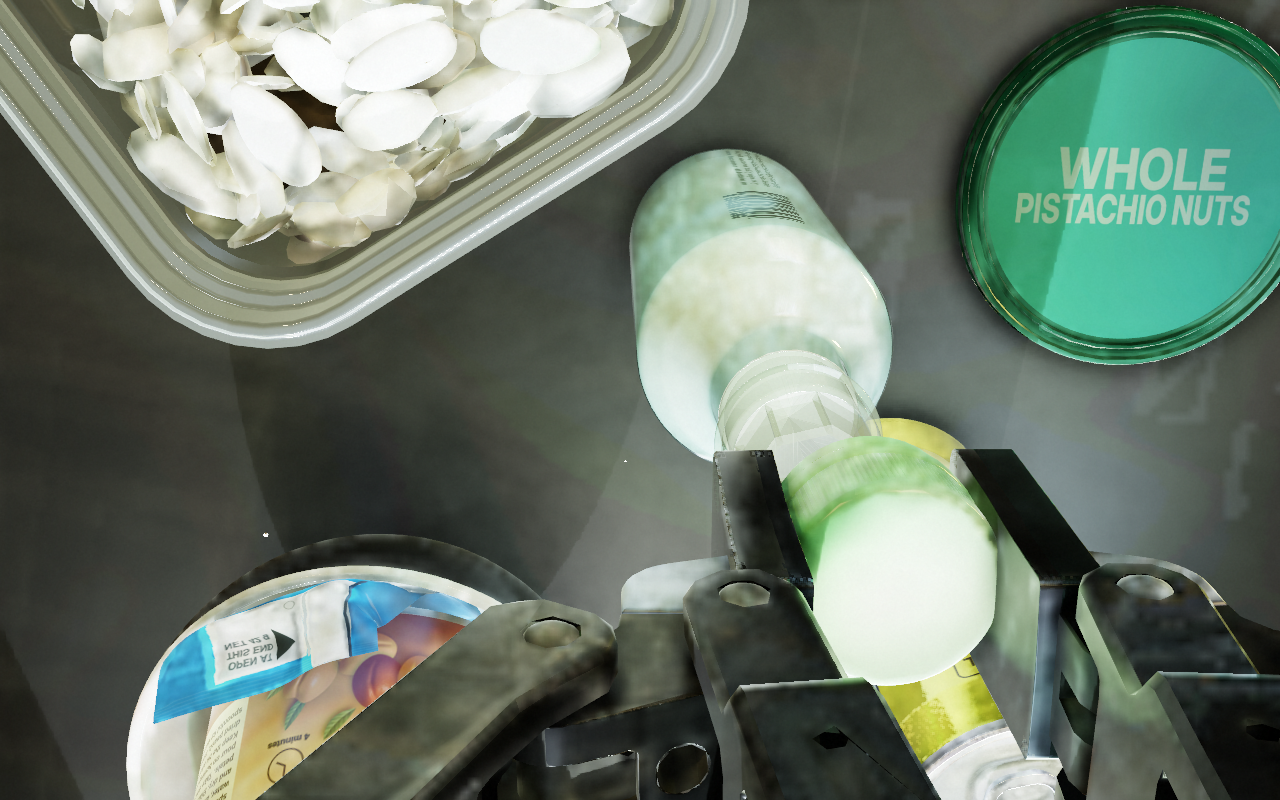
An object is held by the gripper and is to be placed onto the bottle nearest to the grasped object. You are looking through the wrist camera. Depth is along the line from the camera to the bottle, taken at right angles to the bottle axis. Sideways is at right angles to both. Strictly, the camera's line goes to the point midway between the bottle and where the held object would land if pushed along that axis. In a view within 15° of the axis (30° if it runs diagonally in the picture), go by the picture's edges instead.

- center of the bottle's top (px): [816, 493]
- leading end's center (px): [864, 531]
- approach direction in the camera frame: [-0.02, -0.33, 0.94]
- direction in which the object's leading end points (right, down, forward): [-0.03, -0.27, 0.96]

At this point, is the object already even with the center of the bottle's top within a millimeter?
no
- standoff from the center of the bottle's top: 21.9 mm
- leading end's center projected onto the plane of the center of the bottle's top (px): [836, 464]
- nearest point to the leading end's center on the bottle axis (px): [841, 562]
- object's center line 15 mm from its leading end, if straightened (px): [888, 587]

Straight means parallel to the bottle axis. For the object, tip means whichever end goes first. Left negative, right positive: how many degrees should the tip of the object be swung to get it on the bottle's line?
2°

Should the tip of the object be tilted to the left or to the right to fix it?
The tip should be tilted to the right.

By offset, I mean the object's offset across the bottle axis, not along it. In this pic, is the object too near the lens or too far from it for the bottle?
Too near

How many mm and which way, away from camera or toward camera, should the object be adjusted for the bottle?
3.0 mm away from the camera.

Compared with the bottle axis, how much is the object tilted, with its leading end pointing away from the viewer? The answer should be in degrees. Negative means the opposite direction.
3

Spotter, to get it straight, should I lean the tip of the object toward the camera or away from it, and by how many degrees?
Toward the camera, 3°
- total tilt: 4 degrees
